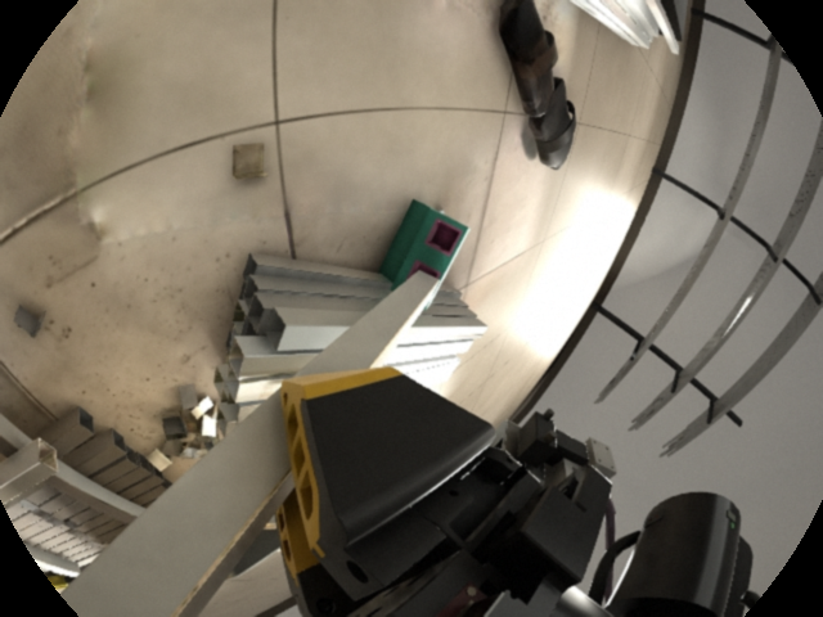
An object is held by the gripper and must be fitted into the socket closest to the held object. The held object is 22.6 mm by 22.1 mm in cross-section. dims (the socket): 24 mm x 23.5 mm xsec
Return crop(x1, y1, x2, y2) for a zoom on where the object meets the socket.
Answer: crop(390, 210, 520, 340)
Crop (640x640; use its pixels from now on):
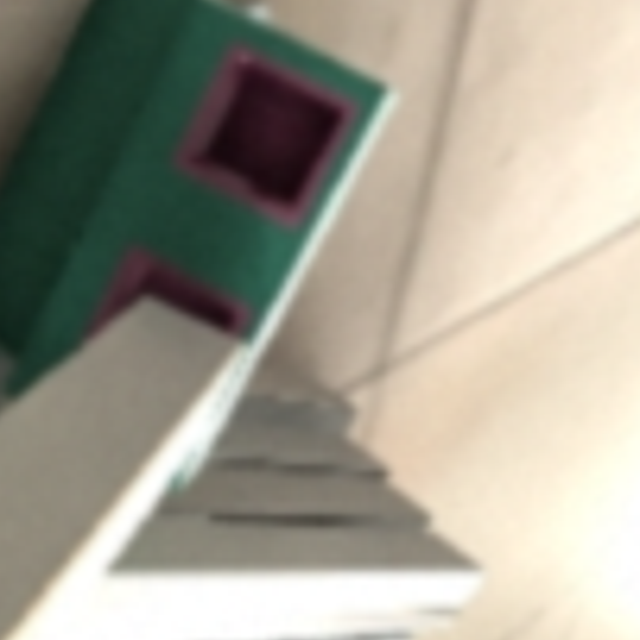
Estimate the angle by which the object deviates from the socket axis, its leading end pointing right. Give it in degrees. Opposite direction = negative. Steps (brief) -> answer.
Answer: Leading end at (173, 366)
50 mm back along its center line: (109, 435)
If it were straight, that would be at (106, 413)
The difference has a component of 3.2 px right
At about 5.74 px/mm, that's 3.2 / 5.74 = 0.6 mm
Its rear end leans asin(0.6 / 50) = 1° that way, so its leading end points left
Answer: -1
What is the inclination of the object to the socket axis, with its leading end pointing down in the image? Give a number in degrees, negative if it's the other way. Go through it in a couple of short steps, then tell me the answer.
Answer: Leading end at (173, 366)
50 mm back along its center line: (109, 435)
If it were straight, that would be at (106, 413)
The difference has a component of 21.9 px down in the image
At about 5.76 px/mm, that's 21.9 / 5.76 = 3.8 mm
Its rear end leans asin(3.8 / 50) = 4° that way, so its leading end points up in the image
Answer: -4
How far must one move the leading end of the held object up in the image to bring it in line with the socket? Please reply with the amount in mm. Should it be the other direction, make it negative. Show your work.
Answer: Leading end at (173, 366), socket at (161, 336)
Gap along the axis ≈ 10.8 mm
Pushed straight in, it lands at (185, 358)
Its miss has a component of 21.3 px down in the image
Scale that way ≈ 4.75 px/mm
Offset = 21.3 / 4.75 = 4.5 mm
Answer: 4.5
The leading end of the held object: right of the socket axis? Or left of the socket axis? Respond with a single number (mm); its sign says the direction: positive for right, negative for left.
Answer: 5.0
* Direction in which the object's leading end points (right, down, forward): [0.25, -0.31, 0.92]
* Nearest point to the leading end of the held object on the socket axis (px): (148, 343)
